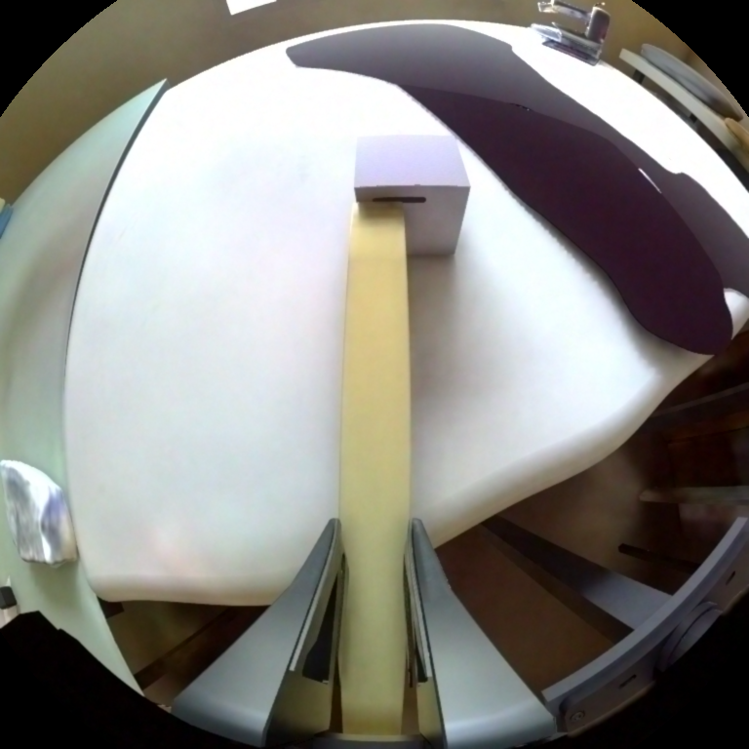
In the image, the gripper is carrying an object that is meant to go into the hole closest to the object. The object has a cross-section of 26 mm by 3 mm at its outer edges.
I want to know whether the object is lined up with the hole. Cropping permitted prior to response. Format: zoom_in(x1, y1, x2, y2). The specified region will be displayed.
zoom_in(270, 150, 490, 370)
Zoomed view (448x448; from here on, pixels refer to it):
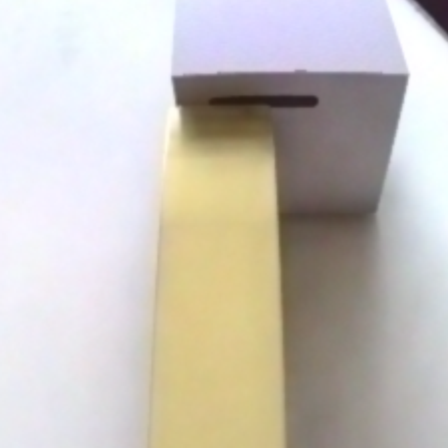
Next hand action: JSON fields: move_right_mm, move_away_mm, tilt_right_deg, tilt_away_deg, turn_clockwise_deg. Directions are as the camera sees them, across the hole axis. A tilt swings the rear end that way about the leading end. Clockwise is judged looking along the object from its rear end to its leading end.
{"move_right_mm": 11.1, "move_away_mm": -1.6, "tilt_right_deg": 1, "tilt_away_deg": 0, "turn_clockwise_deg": -1}
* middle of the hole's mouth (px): [263, 101]
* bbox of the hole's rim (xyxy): [208, 94, 319, 109]
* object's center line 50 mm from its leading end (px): [218, 270]
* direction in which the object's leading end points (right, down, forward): [0.01, -0.96, 0.27]
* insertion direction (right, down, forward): [0.00, -0.96, 0.27]
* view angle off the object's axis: 43 degrees
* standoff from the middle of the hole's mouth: 0.6 mm
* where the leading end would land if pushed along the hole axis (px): [219, 107]
